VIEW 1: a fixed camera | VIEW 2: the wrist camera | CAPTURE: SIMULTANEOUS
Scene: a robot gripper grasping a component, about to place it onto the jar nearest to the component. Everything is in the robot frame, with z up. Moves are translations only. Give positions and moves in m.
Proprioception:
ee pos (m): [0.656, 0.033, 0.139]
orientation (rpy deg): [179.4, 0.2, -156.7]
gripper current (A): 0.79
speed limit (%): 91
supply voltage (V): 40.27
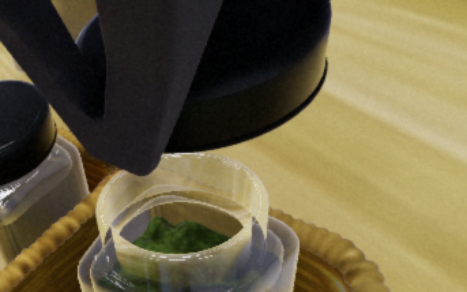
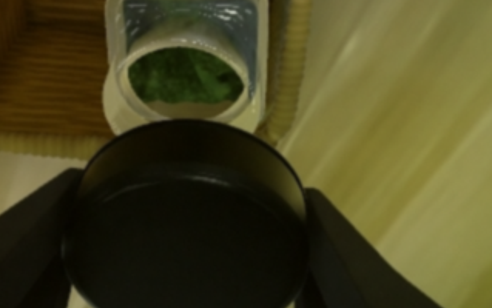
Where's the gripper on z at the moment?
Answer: 0.139
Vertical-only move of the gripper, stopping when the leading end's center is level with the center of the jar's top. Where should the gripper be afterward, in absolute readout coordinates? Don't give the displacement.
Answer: [0.656, 0.033, 0.106]
